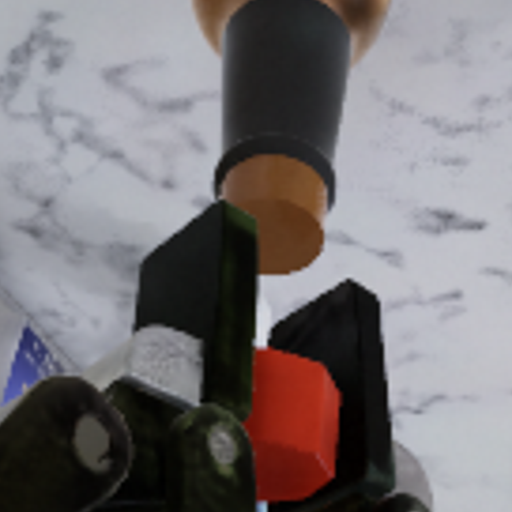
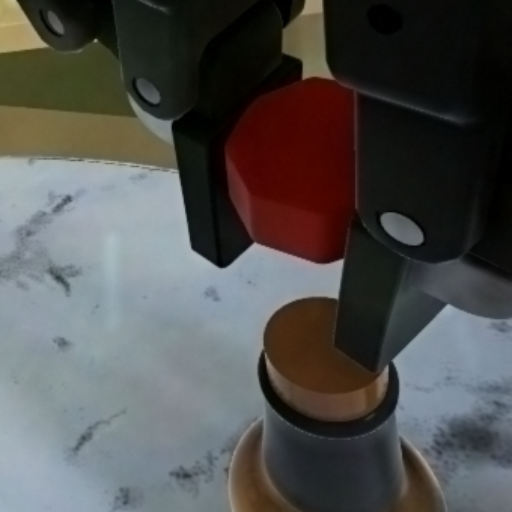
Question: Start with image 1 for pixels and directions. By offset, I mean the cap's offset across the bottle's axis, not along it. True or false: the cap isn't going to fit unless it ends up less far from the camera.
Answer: False
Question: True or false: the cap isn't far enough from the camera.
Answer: True
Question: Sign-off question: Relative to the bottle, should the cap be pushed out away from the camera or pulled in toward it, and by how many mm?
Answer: Out away from the camera, 4.3 mm
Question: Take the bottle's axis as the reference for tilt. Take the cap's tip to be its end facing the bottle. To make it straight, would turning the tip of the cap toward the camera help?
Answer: No
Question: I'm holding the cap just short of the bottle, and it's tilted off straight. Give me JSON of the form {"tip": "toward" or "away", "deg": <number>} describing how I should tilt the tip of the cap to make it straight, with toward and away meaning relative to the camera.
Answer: {"tip": "away", "deg": 7.9}
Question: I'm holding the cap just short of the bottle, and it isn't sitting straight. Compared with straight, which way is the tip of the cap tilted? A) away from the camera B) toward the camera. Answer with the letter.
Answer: B
